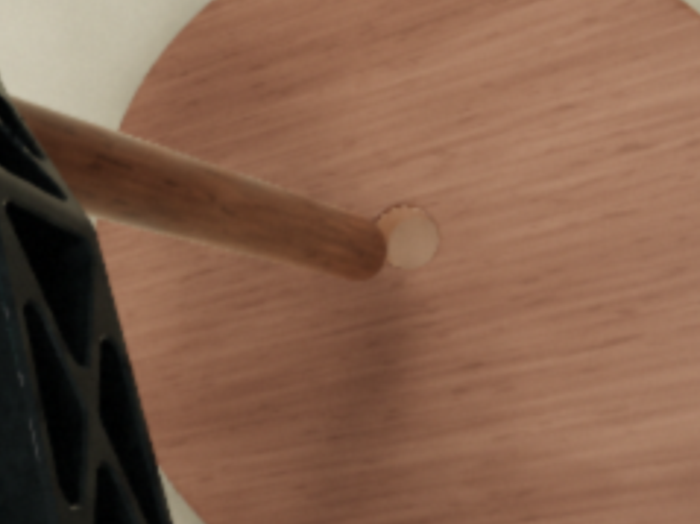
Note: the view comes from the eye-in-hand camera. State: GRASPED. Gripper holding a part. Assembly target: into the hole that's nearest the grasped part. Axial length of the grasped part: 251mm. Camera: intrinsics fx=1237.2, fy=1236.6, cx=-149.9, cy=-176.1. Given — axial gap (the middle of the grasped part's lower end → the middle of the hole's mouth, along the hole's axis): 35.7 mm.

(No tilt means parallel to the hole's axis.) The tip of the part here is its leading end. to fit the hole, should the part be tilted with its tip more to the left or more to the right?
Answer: left
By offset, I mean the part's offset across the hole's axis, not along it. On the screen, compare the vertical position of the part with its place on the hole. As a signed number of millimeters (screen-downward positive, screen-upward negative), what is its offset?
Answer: +10.9 mm
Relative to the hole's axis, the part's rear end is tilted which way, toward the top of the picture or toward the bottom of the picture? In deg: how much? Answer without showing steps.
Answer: down, 7°
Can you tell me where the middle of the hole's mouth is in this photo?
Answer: (404, 236)
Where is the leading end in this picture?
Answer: (355, 247)
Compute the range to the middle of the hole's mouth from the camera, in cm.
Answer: 29.5 cm
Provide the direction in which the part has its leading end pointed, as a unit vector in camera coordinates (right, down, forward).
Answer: [0.66, 0.34, 0.67]
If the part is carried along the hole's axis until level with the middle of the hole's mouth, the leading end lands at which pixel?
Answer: (415, 290)
